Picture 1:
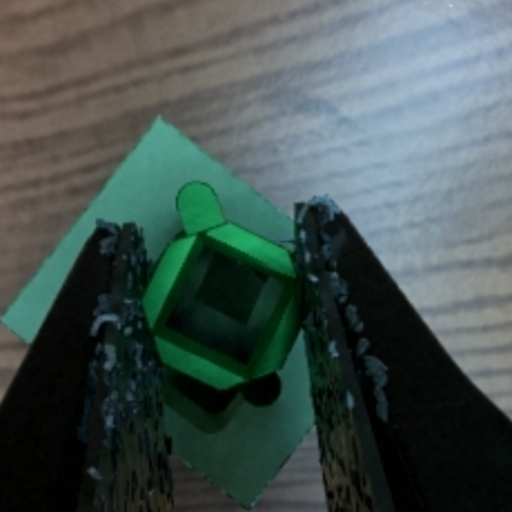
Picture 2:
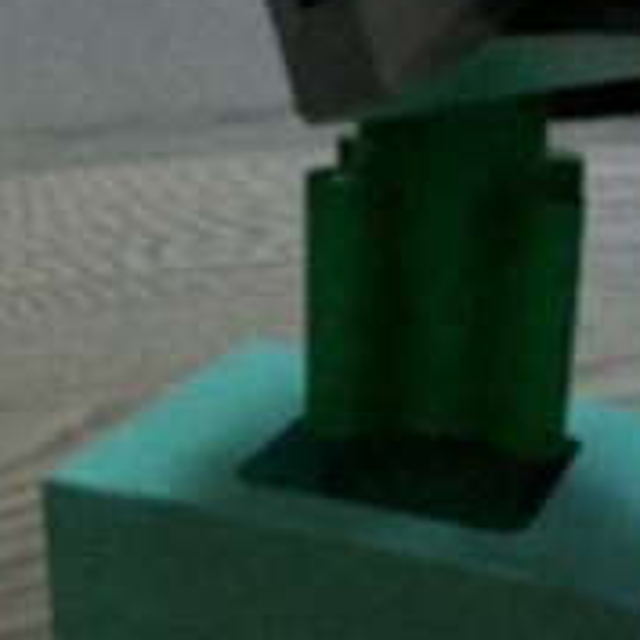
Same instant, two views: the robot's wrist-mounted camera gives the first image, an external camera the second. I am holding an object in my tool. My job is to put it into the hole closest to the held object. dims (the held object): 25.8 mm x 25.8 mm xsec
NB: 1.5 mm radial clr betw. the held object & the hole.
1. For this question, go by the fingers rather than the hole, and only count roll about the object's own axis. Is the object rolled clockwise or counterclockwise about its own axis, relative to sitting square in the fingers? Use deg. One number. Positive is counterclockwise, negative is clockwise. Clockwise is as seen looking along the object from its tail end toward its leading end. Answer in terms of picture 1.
-32

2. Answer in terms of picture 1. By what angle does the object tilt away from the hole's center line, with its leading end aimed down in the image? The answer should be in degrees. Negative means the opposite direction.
-1

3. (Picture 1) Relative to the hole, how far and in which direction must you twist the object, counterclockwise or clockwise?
Twist it 12° clockwise.

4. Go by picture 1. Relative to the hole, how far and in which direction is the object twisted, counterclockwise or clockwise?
It's twisted 12° counterclockwise.

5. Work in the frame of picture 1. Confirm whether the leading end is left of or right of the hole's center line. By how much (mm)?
right, 5.9 mm

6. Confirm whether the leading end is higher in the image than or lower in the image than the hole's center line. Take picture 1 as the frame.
higher

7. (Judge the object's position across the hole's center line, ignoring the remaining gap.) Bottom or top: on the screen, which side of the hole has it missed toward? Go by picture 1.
top
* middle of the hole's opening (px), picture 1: (200,331)
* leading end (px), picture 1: (232,285)
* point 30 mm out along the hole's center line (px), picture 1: (188,351)
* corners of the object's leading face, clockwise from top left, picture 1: (199,190), (327,252), (265,380), (136,318)
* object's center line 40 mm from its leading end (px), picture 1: (226,302)
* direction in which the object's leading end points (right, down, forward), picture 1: [-0.03, -0.01, 1.00]
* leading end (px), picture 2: (443,402)
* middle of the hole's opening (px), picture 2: (416,454)
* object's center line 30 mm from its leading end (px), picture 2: (454,121)
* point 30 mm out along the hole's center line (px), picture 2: (427,156)
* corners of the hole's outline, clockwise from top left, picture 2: (221,478), (332,389), (588,437), (520,540)
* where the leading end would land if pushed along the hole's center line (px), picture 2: (441,422)
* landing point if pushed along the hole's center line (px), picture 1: (232,285)

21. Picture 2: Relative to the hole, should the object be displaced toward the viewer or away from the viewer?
Toward the viewer
